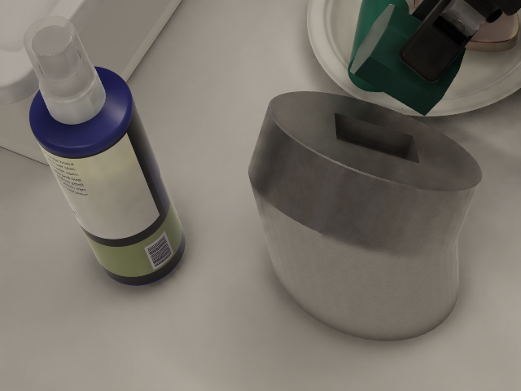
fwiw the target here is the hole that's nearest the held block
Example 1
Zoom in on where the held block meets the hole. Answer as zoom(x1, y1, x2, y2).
zoom(280, 30, 480, 230)
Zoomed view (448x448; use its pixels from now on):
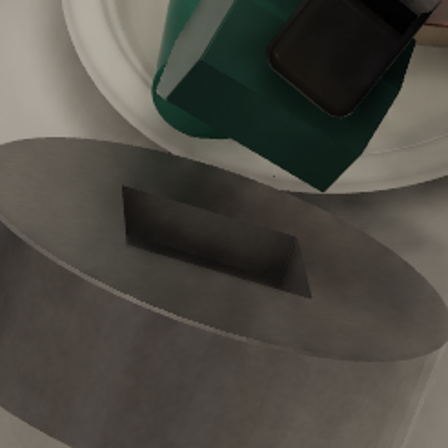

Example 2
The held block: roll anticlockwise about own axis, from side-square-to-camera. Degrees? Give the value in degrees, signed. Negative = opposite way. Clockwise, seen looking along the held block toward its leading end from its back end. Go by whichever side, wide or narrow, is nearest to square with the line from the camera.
12

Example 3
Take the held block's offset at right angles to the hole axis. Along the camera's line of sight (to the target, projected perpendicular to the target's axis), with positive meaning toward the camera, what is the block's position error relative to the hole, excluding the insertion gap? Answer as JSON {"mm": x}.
{"mm": -2.9}

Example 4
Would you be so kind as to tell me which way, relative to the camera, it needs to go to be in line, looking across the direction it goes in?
Toward the camera

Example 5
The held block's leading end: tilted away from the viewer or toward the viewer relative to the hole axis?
Toward

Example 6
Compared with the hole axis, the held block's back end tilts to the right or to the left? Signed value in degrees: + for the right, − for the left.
11

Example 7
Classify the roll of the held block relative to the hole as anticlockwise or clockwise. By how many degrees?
0 degrees

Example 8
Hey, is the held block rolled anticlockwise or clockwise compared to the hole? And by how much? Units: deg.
0 degrees

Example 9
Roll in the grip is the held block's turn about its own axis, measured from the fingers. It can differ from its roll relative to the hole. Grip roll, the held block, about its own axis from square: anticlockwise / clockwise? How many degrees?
1 degree anticlockwise

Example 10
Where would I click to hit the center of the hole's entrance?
(214, 240)

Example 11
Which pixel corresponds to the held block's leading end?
(238, 142)

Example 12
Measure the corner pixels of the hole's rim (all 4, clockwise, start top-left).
(121, 185), (297, 237), (312, 299), (126, 244)

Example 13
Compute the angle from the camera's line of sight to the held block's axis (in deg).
89

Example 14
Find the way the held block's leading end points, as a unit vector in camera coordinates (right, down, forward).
[-0.51, 0.85, 0.14]

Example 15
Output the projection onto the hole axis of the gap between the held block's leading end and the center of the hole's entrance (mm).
22.0

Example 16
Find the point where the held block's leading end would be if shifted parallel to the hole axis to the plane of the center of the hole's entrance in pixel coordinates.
(206, 233)

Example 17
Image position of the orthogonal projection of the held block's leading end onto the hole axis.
(247, 149)

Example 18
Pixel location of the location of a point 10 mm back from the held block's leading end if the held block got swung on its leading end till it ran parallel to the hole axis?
(253, 100)
